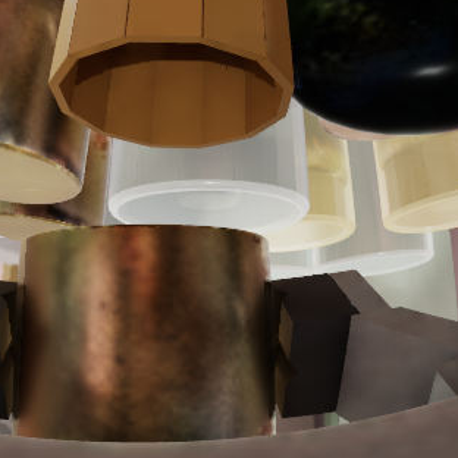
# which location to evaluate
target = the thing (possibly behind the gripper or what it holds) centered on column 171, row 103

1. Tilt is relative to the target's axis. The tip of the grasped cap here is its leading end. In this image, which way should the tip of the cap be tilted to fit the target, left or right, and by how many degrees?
Right, 4 degrees
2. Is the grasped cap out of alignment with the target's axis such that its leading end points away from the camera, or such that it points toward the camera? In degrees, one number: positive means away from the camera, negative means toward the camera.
-1
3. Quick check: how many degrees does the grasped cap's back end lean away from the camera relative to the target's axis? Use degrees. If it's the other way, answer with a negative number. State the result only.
+1
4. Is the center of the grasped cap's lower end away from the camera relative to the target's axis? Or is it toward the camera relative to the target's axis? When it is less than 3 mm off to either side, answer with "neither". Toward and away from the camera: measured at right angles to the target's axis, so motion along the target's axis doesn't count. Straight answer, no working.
Away
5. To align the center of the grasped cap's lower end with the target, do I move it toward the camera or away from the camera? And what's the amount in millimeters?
Toward, 22 mm
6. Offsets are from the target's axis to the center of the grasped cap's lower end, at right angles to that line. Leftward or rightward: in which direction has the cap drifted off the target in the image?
Leftward
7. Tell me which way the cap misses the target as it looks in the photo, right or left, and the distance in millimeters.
Left, 3 millimeters
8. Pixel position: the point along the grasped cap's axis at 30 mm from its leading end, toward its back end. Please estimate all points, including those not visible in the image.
(145,429)
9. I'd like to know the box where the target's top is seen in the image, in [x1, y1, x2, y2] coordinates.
[49, 36, 292, 149]
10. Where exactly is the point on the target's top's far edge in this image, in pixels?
(167,149)
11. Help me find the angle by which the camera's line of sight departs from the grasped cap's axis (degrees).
80°
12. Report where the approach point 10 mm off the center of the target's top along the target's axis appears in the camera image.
(167,170)
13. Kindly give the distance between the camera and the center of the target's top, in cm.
7.7 cm
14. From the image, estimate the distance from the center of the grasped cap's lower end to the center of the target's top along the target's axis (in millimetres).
17 mm
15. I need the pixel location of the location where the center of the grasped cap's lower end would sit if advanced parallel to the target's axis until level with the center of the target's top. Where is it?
(151,158)
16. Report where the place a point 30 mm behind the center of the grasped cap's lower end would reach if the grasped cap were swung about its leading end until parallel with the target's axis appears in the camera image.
(130,429)
